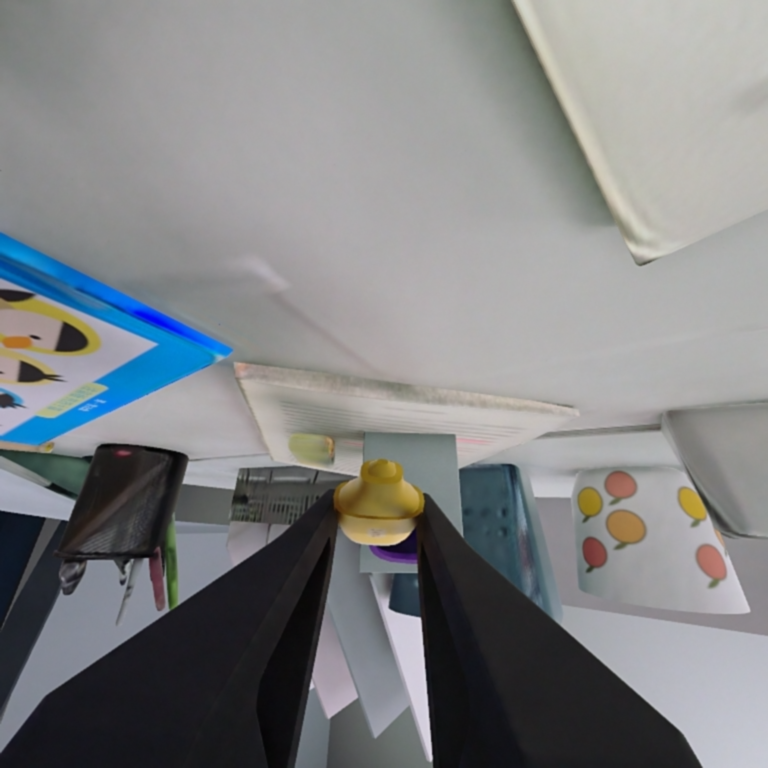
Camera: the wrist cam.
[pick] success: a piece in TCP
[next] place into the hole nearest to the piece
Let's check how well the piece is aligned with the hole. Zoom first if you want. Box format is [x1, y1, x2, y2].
[240, 450, 450, 660]
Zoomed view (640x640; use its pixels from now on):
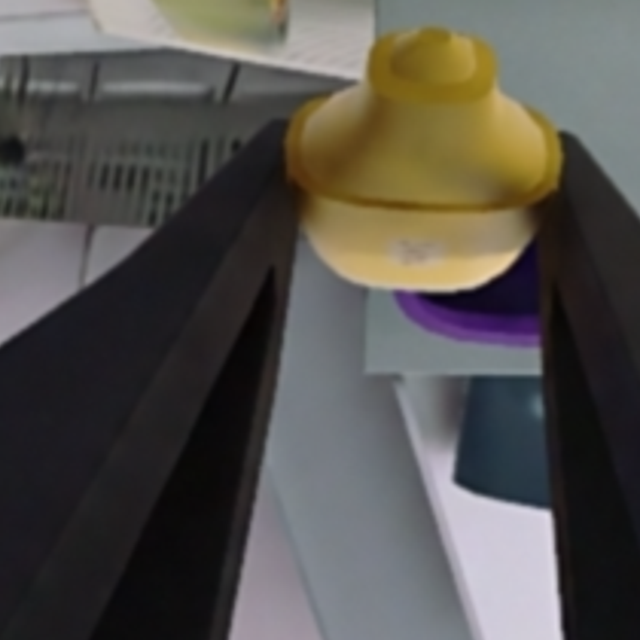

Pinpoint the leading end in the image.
x=413, y=248

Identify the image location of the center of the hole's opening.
x=515, y=272

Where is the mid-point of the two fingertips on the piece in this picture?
x=420, y=169

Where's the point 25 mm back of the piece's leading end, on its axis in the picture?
x=416, y=222

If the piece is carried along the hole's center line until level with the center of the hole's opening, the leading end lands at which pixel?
x=412, y=246

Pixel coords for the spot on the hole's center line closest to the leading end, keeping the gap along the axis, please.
x=523, y=275

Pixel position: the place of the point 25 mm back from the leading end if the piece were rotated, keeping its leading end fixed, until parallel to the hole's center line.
x=419, y=255

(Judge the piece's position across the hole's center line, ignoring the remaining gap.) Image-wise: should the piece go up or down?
Down

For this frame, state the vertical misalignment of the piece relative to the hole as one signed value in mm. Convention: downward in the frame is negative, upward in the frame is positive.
+3.8 mm

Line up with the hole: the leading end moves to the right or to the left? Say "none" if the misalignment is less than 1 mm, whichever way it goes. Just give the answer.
right

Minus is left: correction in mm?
16.3 mm

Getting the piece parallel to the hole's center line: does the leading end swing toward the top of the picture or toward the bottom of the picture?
up

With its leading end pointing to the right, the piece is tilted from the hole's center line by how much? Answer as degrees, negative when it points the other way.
1
